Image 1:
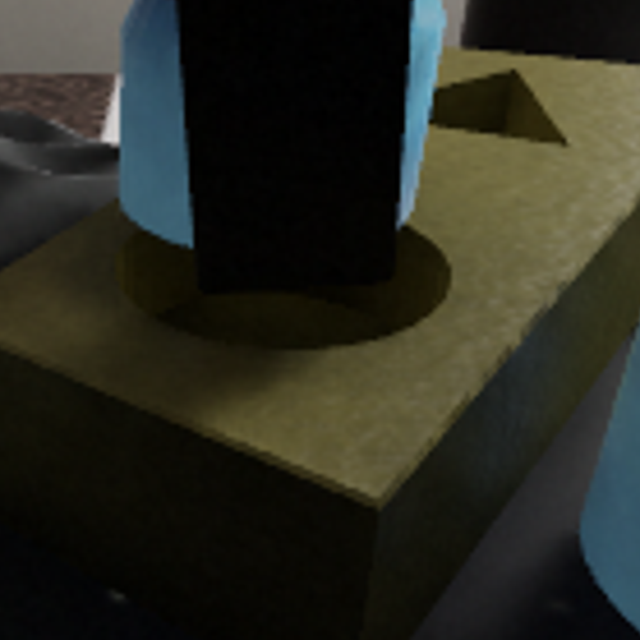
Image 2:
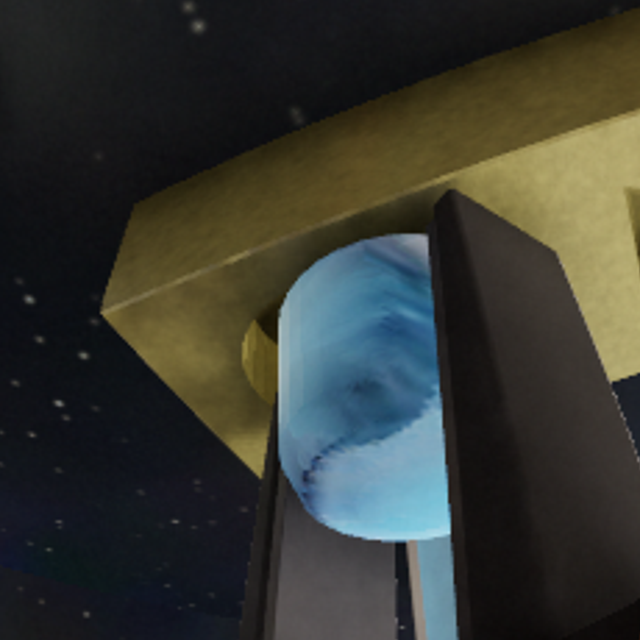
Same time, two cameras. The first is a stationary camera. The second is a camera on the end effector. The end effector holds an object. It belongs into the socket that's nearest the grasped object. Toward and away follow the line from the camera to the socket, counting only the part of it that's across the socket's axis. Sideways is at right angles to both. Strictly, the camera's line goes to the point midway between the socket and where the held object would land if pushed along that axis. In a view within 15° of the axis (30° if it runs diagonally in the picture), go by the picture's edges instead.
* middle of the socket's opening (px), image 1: [273, 263]
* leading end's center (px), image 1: [259, 191]
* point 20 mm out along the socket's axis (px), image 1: [283, 119]
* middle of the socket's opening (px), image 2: [355, 360]
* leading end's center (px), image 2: [397, 327]
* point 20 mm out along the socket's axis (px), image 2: [361, 451]
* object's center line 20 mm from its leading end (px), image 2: [411, 426]
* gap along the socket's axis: 4 mm
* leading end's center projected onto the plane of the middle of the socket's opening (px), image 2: [395, 310]
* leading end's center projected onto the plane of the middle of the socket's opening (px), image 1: [257, 216]

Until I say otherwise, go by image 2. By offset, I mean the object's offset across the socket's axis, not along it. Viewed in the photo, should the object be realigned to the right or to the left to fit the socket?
Left

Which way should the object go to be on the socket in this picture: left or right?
left

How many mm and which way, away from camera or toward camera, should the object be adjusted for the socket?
12 mm away from the camera.

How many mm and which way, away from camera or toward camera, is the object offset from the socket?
12 mm toward the camera.

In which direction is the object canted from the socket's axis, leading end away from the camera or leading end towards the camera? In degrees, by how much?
1 degree towards

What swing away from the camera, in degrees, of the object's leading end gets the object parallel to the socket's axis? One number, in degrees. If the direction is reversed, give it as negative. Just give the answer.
+1

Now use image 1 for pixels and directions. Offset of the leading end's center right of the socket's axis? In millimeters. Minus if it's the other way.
-2

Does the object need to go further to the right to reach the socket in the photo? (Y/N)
Y
